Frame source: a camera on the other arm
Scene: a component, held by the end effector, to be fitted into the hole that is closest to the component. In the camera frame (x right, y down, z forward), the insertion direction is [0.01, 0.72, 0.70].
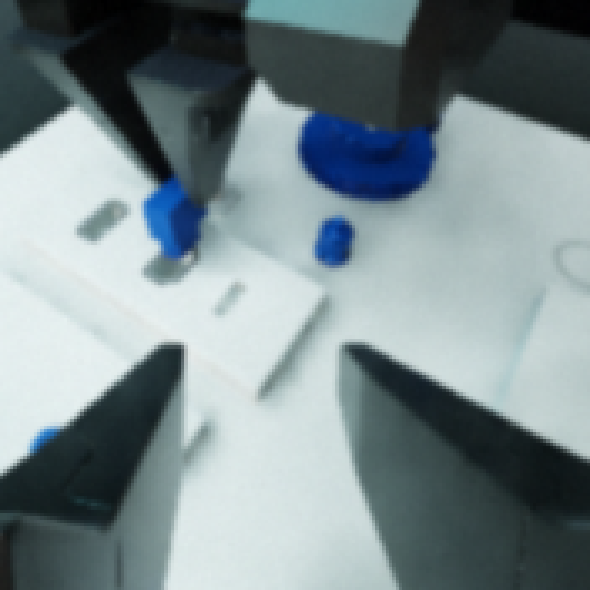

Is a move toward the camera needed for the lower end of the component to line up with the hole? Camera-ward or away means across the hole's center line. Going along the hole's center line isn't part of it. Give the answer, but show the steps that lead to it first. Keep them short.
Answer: Lower end at (184, 245), hole at (173, 261)
Gap along the axis ≈ 4.5 mm
Pushed straight in, it lands at (184, 252)
Its miss has a component of 8.2 px away from the camera
Scale that way ≈ 2.03 px/mm
Offset = 8.2 / 2.03 = 4.0 mm
Final answer: Yes
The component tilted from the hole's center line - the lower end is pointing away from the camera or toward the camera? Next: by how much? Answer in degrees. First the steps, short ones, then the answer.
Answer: If it were straight, the component would be seen about 40° from end-on
It's seen about 49° from end-on
Its back end leans 49 - 40 = 9° away from the camera, so its lower end points toward the camera
Final answer: Toward, 9°
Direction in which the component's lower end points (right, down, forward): [0.14, 0.80, 0.58]
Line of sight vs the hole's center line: 38°
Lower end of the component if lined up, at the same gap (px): (173, 254)
